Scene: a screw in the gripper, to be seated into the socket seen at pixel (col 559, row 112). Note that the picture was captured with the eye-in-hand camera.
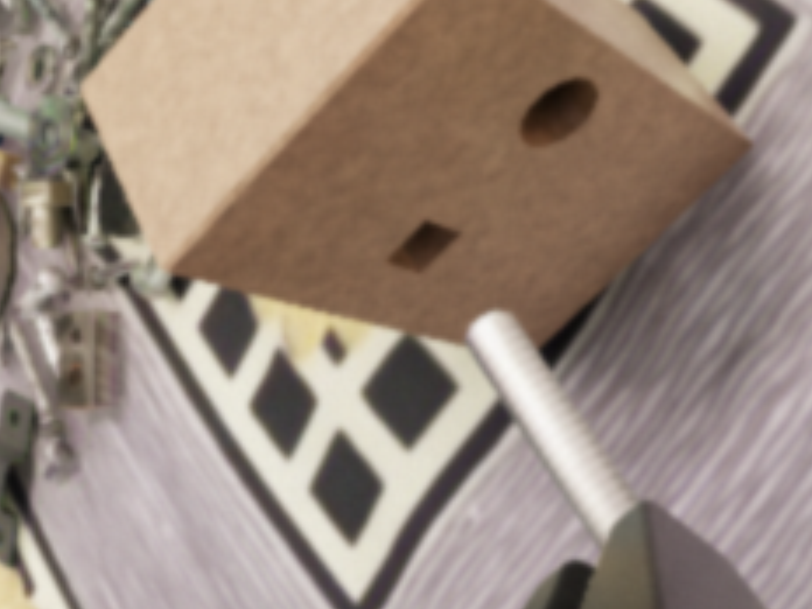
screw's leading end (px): [485, 323]
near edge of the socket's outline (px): [546, 90]
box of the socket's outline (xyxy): [519, 78, 598, 146]
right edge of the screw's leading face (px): [508, 307]
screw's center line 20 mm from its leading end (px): [597, 492]
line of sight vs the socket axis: 58°
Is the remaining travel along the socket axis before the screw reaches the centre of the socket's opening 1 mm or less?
no
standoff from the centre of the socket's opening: 16.5 mm
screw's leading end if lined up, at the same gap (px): [646, 224]
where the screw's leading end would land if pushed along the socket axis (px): [406, 203]
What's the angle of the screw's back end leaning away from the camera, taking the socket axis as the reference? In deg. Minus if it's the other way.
+5
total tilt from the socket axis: 5°
